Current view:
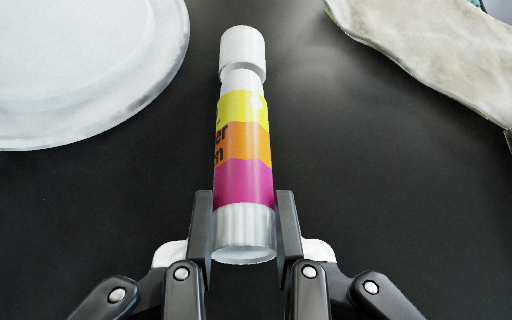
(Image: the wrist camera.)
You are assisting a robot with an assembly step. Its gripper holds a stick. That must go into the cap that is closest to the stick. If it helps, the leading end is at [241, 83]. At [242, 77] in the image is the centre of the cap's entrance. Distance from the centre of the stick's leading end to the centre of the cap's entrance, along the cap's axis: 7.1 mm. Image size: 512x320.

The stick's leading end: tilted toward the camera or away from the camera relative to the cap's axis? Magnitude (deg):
away, 9°
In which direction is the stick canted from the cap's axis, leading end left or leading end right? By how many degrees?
left, 1°
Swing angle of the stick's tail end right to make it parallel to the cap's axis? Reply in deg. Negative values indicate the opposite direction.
-1
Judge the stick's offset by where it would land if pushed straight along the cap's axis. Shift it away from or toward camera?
Away
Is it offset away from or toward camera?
Toward
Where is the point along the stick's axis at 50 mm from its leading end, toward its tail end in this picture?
[242, 148]
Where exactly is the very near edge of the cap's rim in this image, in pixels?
[242, 61]
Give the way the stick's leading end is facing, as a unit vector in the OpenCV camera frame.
[-0.03, -0.84, 0.55]
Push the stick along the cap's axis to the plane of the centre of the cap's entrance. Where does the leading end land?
[241, 74]
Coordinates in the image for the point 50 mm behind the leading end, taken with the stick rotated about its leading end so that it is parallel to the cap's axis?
[241, 155]
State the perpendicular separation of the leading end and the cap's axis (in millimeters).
2.4 mm
